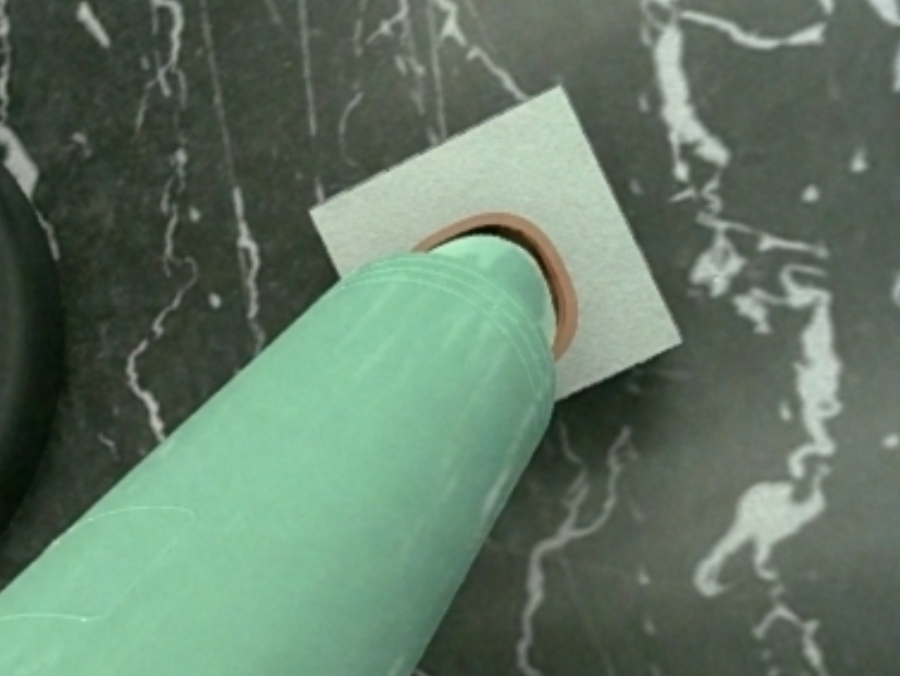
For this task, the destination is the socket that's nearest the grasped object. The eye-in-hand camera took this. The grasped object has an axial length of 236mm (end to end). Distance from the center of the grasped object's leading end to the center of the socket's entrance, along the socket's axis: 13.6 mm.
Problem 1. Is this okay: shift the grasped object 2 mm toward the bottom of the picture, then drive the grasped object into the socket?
Not yet. Swing the grasped object's back end 14° to the right and 15° toward the top of the picture, pivoting on its leading end. Then make that move, and slide it straight in.
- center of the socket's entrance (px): (484, 305)
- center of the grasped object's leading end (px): (489, 294)
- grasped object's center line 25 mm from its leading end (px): (446, 348)
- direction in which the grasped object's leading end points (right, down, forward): [0.44, -0.38, 0.81]
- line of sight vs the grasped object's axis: 20°
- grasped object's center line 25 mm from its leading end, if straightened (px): (499, 299)
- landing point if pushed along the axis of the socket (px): (485, 291)
